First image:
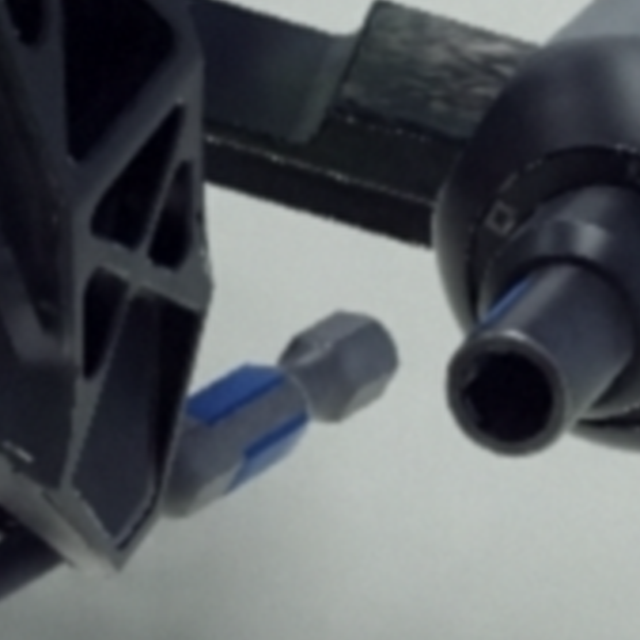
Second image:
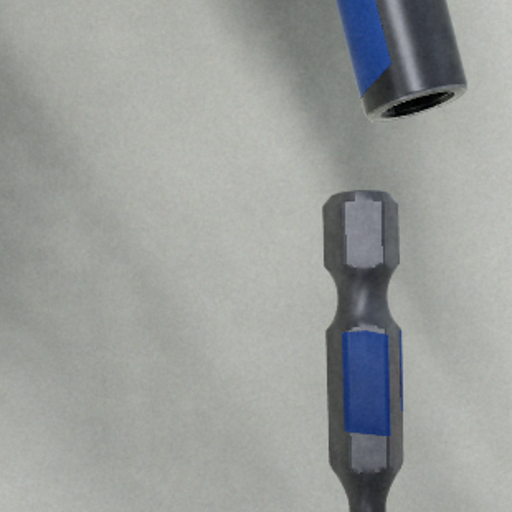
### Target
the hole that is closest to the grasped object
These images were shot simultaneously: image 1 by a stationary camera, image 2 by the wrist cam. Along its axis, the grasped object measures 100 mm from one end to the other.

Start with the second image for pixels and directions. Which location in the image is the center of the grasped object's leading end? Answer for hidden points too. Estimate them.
(360, 193)

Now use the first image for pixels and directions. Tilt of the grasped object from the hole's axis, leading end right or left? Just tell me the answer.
right

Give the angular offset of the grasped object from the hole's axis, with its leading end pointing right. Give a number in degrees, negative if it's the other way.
13

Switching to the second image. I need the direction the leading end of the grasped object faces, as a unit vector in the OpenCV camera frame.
[-0.03, -1.00, -0.08]

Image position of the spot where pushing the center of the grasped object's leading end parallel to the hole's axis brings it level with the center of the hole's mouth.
(339, 114)

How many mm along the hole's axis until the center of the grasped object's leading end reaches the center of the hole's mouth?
8 mm

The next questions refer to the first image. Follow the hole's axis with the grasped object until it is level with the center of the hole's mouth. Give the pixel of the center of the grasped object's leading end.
(403, 314)

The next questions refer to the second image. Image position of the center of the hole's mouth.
(417, 105)

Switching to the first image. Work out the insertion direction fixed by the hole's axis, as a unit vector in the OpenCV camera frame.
[0.28, -0.37, 0.89]

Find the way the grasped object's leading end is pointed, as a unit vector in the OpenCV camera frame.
[0.48, -0.36, 0.80]

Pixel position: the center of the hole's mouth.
(506, 396)

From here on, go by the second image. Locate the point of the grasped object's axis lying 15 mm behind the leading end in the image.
(363, 353)

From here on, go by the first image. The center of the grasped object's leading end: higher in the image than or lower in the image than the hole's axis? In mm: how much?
6 mm higher

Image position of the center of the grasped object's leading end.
(367, 348)

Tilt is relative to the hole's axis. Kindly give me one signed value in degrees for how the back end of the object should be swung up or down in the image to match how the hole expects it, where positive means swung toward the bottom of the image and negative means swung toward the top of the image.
-2°

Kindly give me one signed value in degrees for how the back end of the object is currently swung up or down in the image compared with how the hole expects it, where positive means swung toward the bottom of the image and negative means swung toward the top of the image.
+2°

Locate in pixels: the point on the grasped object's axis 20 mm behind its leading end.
(208, 445)

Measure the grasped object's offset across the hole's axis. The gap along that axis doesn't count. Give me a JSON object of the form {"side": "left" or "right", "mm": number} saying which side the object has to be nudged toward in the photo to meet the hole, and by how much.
{"side": "right", "mm": 8}

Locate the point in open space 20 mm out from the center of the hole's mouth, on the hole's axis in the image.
(414, 495)
